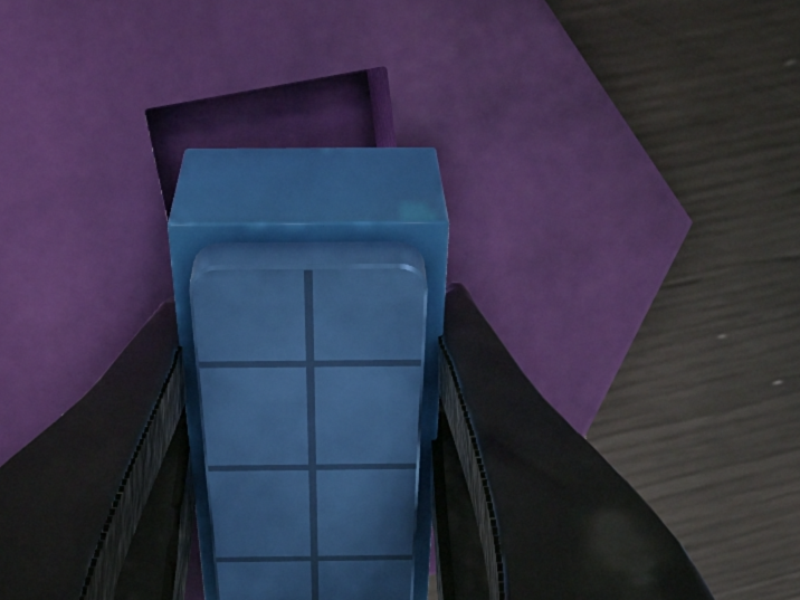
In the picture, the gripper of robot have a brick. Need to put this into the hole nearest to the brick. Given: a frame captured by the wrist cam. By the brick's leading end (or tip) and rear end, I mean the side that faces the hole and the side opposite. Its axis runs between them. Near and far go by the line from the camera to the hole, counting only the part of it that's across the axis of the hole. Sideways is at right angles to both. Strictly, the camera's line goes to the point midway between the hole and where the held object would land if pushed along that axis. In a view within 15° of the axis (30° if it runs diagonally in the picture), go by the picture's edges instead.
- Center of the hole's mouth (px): (302, 304)
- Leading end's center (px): (314, 351)
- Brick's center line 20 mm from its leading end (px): (313, 444)
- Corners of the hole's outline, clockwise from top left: (143, 109), (386, 65), (435, 467), (229, 515)
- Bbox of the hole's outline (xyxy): [143, 65, 435, 515]
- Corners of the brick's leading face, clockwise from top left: (184, 147), (436, 146), (418, 513), (216, 516)
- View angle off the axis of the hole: 24.4°
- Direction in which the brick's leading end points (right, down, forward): [-0.02, -0.55, 0.83]
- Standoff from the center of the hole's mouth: 9.5 mm
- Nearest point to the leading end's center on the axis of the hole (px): (314, 330)
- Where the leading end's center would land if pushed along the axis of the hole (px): (303, 324)
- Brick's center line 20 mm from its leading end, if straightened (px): (342, 417)
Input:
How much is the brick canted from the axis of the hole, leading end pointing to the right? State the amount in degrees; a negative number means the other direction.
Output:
+13.8
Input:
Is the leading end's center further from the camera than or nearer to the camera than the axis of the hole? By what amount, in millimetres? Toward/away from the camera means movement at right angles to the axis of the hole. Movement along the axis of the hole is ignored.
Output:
Further, 3.0 mm
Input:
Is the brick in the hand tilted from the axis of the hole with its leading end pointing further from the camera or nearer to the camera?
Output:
Nearer
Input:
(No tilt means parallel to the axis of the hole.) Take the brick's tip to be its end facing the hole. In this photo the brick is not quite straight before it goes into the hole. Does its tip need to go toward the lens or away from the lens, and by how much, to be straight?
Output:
Away from the lens, 6.9°
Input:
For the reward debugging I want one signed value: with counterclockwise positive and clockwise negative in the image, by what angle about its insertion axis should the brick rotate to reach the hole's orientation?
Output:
6.6°
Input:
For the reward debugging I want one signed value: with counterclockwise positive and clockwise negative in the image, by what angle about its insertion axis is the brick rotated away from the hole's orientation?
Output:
-6.6°
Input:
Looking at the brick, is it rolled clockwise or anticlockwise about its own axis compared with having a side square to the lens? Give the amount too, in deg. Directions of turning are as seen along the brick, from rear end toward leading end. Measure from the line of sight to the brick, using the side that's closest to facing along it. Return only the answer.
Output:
Anticlockwise, 1.5°
